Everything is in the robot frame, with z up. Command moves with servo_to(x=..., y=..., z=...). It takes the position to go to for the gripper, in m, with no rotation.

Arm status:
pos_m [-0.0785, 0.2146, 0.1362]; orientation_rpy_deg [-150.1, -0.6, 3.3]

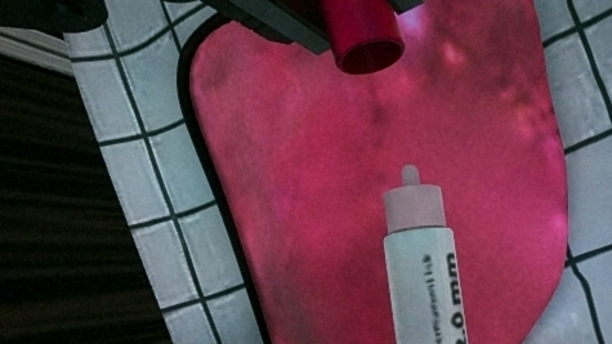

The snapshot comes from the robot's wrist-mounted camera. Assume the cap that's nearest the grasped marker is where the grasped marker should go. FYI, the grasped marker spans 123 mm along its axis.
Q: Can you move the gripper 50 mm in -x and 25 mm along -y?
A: servo_to(x=-0.1285, y=0.1896, z=0.1362)
